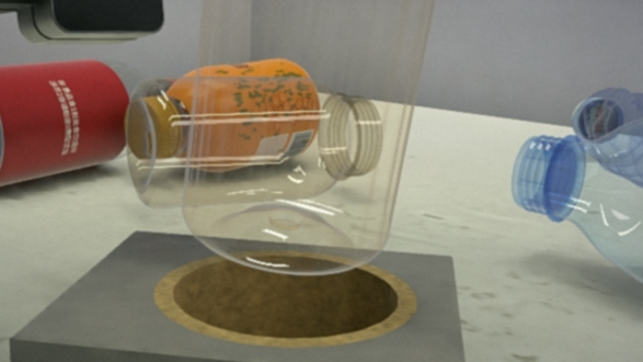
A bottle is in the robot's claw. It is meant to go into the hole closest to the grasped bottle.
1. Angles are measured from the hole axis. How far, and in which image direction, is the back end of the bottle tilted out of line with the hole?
5.9° to the right
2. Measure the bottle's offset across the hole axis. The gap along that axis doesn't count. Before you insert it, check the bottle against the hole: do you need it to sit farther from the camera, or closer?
Closer
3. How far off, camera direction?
2 mm too far from the camera.
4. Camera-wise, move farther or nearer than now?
Nearer
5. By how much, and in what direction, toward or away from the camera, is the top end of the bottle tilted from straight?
6.2° toward the camera
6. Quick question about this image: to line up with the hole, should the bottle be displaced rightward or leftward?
It should be displaced rightward.
